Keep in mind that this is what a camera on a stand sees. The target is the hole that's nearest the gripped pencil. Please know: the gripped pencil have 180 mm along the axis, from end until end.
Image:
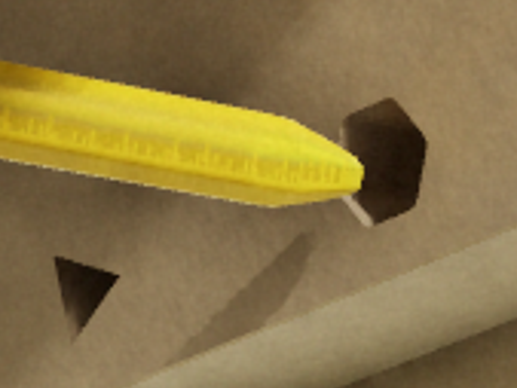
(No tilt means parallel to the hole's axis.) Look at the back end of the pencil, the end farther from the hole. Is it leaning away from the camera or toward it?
Away

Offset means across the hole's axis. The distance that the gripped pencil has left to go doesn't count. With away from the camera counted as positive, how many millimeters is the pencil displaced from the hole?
1 mm

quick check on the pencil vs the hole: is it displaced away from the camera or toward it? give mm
away from the camera, 1 mm

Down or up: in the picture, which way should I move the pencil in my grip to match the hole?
up

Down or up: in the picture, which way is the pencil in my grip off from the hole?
down

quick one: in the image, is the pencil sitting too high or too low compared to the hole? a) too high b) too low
b

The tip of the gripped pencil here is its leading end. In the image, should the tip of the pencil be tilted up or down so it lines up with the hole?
up

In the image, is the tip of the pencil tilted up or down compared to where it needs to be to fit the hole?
down
